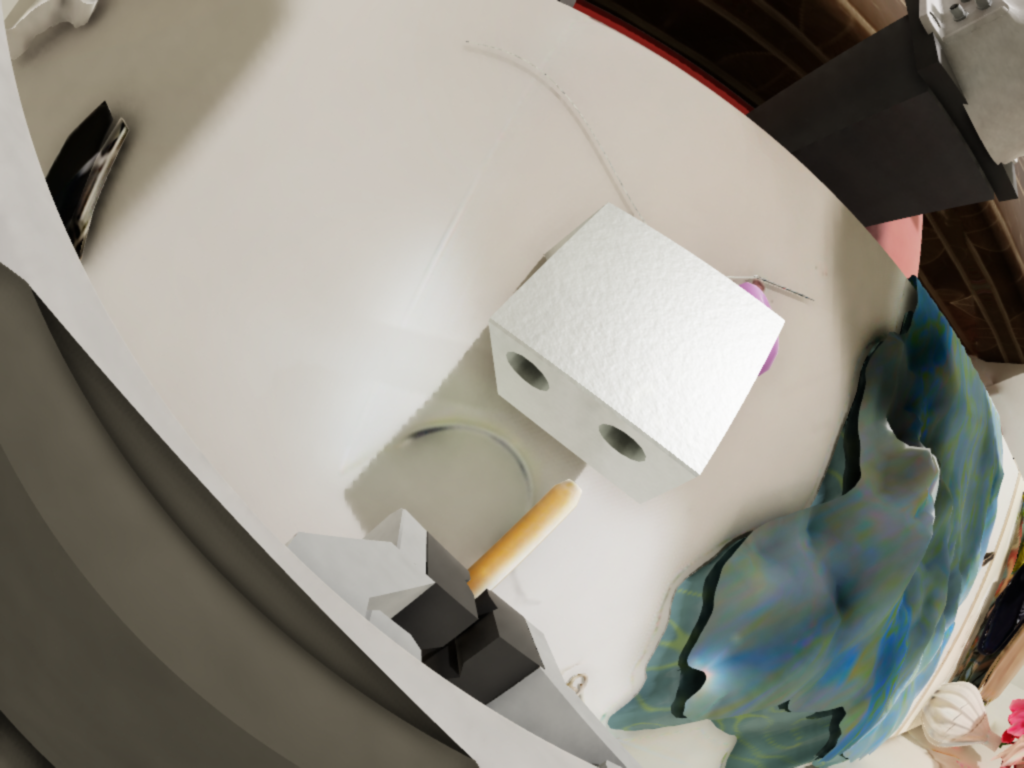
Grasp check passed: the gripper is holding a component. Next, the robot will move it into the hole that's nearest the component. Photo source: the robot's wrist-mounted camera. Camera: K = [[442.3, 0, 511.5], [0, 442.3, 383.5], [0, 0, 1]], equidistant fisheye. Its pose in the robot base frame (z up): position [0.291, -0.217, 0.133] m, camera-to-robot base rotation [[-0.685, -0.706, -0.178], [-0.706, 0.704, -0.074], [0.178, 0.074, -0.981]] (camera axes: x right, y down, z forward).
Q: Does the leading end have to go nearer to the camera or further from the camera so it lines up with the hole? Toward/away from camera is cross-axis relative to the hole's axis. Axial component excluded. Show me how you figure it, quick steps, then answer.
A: Leading end at [575, 485], hole at [621, 443]
Gap along the axis ≈ 10.3 mm
Pushed straight in, it lands at [611, 439]
Its miss has a component of 3.7 px further from the camera
Scale that way ≈ 1.89 px/mm
Offset = 3.7 / 1.89 = 2.0 mm
Answer: Nearer
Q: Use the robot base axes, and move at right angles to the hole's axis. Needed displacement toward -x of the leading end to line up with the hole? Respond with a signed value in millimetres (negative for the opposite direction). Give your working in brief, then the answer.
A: Move to the right ≈ 1.9 mm, along [-0.89, -0.11, 0.44]
Move further from the camera ≈ -1.9 mm, along [-0.45, 0.18, -0.87]
x: 1.9 × -0.89 + -1.9 × -0.45 = -0.8 mm
Answer: 0.8
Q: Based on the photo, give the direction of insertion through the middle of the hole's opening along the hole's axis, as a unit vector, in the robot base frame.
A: [0.02, -0.98, -0.21]
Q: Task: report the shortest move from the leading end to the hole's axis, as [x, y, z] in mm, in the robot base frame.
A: [-0.8, -0.6, 2.5]
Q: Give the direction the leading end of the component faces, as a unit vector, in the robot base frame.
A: [-0.07, -0.98, -0.17]
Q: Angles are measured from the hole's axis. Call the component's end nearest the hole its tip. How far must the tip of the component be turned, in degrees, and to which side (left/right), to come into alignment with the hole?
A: 5 degrees, left
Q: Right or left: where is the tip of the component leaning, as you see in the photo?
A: right
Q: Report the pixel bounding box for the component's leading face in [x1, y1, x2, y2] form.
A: [565, 476, 584, 494]
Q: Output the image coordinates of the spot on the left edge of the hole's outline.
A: [598, 425]
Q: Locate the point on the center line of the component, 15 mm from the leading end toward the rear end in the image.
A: [511, 549]
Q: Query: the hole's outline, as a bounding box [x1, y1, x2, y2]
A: [598, 423, 645, 461]
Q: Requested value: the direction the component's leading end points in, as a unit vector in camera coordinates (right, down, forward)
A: [0.71, -0.66, 0.26]
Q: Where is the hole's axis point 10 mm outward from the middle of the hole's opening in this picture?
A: [586, 489]
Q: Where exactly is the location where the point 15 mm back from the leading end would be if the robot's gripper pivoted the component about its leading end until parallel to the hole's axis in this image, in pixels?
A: [518, 554]
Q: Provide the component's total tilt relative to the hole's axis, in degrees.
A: 5
